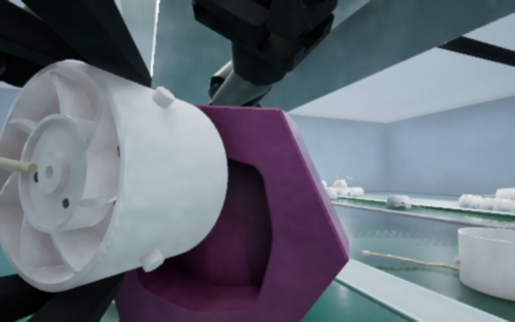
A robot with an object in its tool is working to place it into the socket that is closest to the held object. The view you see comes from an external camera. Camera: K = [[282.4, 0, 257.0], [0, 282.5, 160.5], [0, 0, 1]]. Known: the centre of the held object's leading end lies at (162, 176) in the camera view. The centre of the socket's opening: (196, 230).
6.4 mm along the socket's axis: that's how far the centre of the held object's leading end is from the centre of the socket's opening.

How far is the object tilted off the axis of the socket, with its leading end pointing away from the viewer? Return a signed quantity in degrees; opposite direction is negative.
-8

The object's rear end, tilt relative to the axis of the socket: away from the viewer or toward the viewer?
away

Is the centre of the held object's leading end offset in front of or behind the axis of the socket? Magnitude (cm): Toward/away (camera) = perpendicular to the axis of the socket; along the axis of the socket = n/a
behind, 0.57 cm

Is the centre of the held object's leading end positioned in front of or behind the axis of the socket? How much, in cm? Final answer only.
behind, 0.57 cm

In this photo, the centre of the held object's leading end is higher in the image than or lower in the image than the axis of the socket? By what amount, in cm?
higher, 1.92 cm

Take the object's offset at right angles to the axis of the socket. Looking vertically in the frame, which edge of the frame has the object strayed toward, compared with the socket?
The top edge

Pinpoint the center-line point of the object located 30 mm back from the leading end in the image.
(64, 172)

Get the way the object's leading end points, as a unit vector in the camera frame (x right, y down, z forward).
[0.44, 0.08, 0.89]

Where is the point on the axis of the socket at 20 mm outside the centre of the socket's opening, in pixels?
(157, 244)

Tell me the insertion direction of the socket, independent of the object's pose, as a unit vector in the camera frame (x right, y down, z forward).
[0.30, 0.05, 0.95]

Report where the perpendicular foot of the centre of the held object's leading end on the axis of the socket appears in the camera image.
(185, 234)

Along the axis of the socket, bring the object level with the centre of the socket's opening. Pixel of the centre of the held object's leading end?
(173, 176)

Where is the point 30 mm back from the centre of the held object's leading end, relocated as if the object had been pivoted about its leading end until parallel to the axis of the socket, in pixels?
(77, 176)

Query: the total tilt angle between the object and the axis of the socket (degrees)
9°
